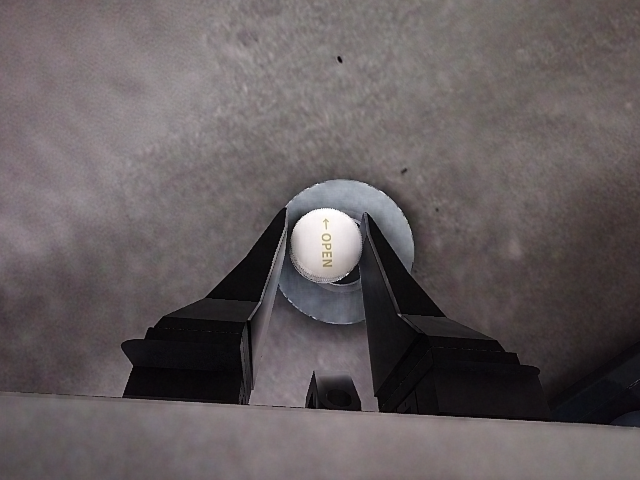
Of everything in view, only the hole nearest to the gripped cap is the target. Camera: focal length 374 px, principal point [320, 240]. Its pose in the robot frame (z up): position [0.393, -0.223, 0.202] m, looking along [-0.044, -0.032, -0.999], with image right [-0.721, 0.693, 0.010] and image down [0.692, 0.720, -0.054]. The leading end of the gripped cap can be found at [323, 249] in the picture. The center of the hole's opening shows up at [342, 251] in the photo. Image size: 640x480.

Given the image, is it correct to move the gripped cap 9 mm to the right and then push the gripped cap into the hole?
Not yet. Tilt the gripped cap's back end 5.3° to the left and 9.6° toward the bottom of the picture, pivoting on its leading end. Then make that move, and slide it straight in.

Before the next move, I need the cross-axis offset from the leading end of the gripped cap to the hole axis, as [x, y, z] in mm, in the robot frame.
[-6.0, 6.4, 0.0]

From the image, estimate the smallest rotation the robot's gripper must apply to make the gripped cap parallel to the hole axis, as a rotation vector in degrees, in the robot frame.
[-3, 11, 0]

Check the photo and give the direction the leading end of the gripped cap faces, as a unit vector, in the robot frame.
[0.18, 0.06, -0.98]

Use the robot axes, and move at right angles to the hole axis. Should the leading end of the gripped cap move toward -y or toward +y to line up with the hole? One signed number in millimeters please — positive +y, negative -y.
+6

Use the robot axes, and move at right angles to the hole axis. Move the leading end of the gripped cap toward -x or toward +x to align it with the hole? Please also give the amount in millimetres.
-x, 6 mm

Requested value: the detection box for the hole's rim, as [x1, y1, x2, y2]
[307, 216, 376, 285]

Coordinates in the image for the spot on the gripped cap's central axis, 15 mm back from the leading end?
[327, 242]

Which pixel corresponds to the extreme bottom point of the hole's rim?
[342, 285]

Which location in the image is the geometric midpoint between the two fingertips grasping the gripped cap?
[326, 216]

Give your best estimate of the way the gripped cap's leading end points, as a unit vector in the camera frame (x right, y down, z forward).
[-0.10, 0.22, 0.97]

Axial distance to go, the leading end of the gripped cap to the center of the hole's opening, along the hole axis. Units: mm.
Hard to tell from nearly end-on: roughly 0 to 17 mm. A look from the side would settle it.

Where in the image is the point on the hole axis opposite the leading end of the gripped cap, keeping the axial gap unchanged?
[343, 250]

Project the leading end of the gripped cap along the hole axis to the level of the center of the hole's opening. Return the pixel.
[323, 250]

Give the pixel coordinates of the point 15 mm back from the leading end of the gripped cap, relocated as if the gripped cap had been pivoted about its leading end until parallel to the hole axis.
[324, 248]

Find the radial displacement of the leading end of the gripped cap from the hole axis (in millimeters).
9 mm
